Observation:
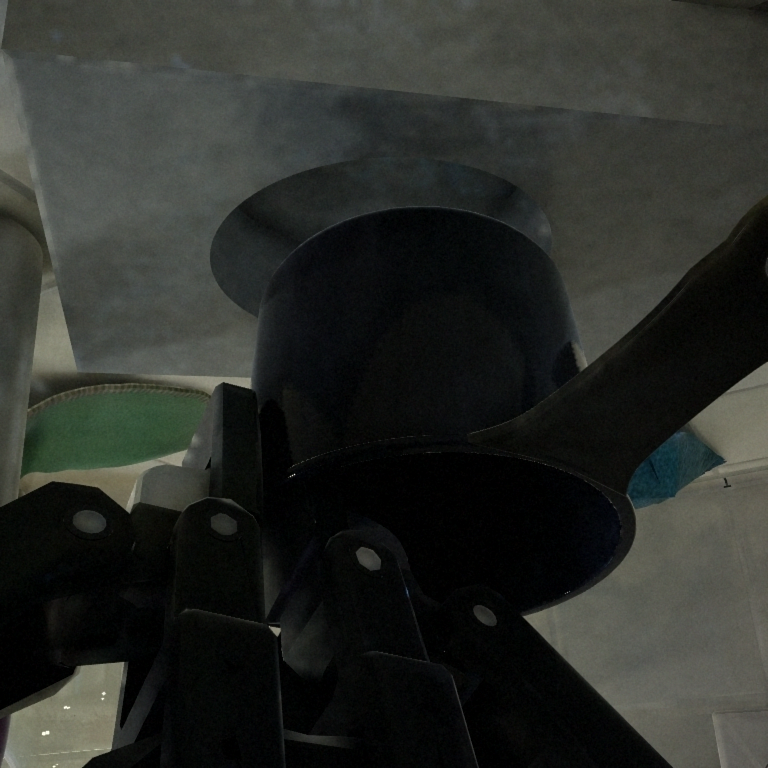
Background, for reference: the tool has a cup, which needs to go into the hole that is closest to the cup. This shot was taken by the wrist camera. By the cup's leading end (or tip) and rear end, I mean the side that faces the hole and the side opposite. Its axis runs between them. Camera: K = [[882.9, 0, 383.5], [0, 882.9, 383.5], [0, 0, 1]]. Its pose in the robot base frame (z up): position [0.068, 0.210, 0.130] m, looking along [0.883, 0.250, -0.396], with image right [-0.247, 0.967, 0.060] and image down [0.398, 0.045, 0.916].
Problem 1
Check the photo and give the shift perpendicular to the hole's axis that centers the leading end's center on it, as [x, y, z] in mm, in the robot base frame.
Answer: [-2.8, -7.5, 0.0]
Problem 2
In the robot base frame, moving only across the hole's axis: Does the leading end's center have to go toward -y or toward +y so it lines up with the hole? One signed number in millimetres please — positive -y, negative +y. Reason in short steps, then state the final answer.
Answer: Move to the right ≈ -6.3 mm, along [-0.30, 0.95, 0.00]
Move further from the camera ≈ -4.9 mm, along [0.95, 0.30, 0.00]
y: -6.3 × 0.95 + -4.9 × 0.3 = -7.5 mm
=> 7.5
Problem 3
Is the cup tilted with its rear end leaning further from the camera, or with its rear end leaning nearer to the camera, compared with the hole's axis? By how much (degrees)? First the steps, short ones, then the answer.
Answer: If it were straight, the cup would be seen about 62° from end-on
It's seen about 48° from end-on
Its rear end leans 62 - 48 = 14° nearer to the camera, so its leading end points further from the camera
=> nearer, 14°
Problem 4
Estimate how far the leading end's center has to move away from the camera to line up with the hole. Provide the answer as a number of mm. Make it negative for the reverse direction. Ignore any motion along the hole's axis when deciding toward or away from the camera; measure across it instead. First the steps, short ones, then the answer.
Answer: Leading end at (412,314), hole at (381,264)
Gap along the axis ≈ 11.0 mm
Pushed straight in, it lands at (409,273)
Its miss has a component of 10.9 px further from the camera
Scale that way ≈ 2.2 px/mm
Offset = 10.9 / 2.2 = 5.0 mm
=> -5.0
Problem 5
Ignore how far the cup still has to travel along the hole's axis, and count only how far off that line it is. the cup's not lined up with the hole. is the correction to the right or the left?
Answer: to the left
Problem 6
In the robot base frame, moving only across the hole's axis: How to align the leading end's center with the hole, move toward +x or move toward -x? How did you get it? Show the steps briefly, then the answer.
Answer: Move to the right ≈ -6.3 mm, along [-0.30, 0.95, 0.00]
Move further from the camera ≈ -4.9 mm, along [0.95, 0.30, 0.00]
x: -6.3 × -0.3 + -4.9 × 0.95 = -2.8 mm
=> -x
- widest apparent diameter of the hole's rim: 342 px
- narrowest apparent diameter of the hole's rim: 181 px
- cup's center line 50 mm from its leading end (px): (426,504)
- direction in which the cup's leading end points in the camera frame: [-0.03, -0.80, 0.60]
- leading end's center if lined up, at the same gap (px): (384,306)
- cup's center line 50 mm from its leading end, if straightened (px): (430,525)
